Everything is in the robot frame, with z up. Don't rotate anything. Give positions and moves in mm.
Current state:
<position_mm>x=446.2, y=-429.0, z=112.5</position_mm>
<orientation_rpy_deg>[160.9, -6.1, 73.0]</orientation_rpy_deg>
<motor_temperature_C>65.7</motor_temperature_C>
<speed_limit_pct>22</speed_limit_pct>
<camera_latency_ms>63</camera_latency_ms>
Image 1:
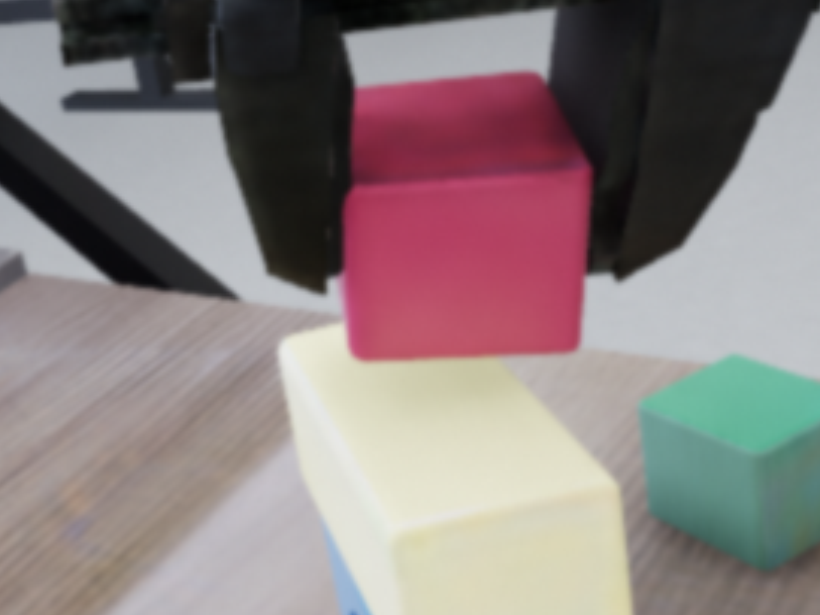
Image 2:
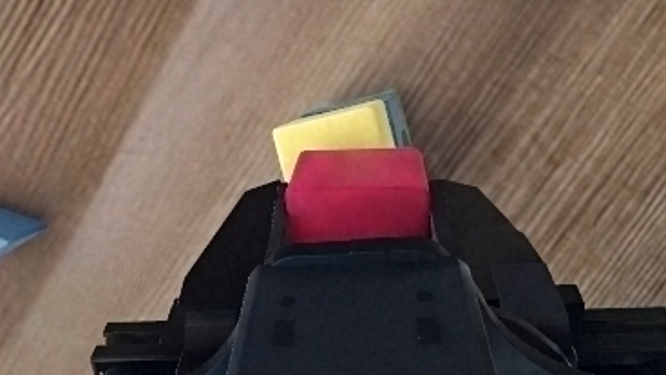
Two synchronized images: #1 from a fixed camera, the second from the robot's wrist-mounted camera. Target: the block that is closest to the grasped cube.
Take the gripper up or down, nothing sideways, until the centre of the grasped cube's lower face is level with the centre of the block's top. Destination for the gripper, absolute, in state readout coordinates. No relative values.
x=446.2, y=-429.0, z=101.7
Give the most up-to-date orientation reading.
[160.9, -6.1, 73.0]
